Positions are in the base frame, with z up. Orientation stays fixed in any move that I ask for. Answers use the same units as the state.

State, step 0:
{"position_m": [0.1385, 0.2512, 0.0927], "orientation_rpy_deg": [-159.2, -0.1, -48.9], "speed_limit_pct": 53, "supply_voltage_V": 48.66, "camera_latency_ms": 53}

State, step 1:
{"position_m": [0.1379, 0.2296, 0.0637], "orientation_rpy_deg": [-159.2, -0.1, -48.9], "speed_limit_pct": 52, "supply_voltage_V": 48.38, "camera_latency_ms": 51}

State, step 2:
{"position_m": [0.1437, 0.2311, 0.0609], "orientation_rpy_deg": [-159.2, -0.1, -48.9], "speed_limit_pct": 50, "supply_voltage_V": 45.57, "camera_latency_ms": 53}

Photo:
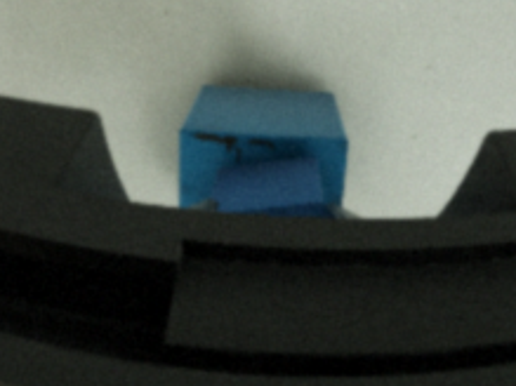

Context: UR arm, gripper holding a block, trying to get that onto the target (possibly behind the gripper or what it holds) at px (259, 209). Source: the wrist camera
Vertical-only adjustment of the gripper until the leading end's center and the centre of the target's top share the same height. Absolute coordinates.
[0.1437, 0.2311, 0.0605]
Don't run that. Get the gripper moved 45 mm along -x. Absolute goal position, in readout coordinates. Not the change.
[0.0987, 0.2311, 0.0609]
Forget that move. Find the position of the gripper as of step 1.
[0.1379, 0.2296, 0.0637]
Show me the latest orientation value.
[-159.2, -0.1, -48.9]
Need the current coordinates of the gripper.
[0.1437, 0.2311, 0.0609]
